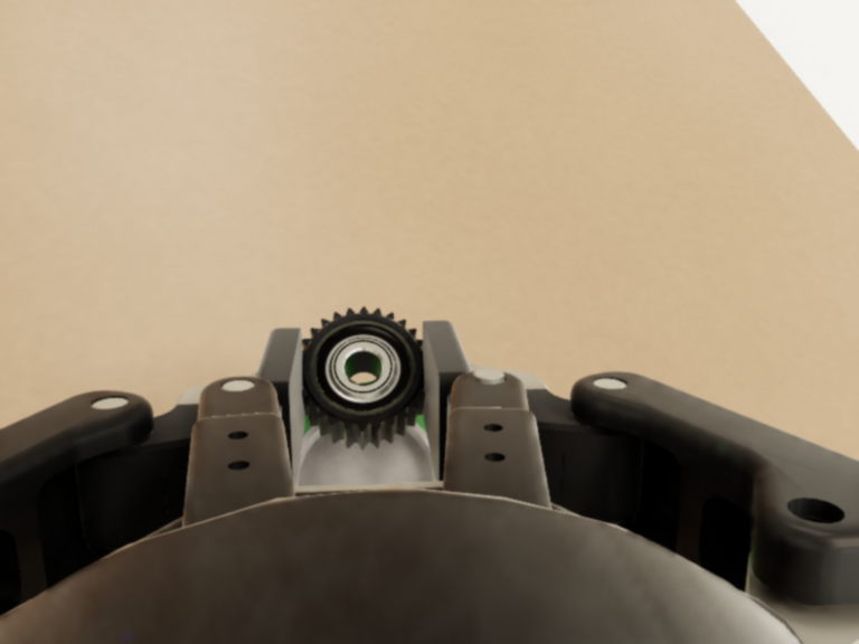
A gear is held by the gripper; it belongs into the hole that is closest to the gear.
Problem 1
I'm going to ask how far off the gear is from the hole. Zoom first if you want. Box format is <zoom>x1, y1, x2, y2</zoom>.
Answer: <zoom>120, 170, 540, 590</zoom>
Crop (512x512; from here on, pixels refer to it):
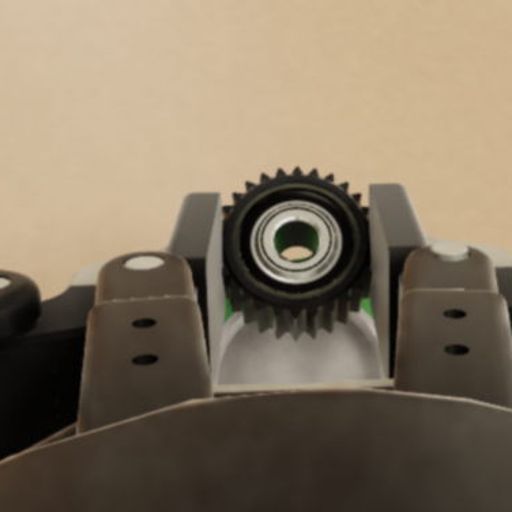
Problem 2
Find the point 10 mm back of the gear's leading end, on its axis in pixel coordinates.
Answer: (296,243)
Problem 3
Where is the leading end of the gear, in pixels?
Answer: (296,266)
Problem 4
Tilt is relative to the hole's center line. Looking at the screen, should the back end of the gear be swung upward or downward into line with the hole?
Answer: downward
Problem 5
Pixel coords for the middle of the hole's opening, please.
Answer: (300,374)
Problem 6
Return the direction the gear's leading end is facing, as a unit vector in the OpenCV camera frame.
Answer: [-0.06, 0.46, 0.89]
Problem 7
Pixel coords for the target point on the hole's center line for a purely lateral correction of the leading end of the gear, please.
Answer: (300,363)
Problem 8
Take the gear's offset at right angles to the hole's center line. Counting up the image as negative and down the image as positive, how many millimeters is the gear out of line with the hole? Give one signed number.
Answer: -17.6 mm
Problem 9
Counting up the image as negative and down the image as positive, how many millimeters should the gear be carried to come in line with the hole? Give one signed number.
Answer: +17.6 mm
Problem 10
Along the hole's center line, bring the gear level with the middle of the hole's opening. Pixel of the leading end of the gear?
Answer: (296,281)
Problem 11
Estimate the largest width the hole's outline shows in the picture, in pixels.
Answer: 170 px
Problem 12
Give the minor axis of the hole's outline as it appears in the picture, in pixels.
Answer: 167 px
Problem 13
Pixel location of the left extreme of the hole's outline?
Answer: (214,373)
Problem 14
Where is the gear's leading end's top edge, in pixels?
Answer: (299,196)
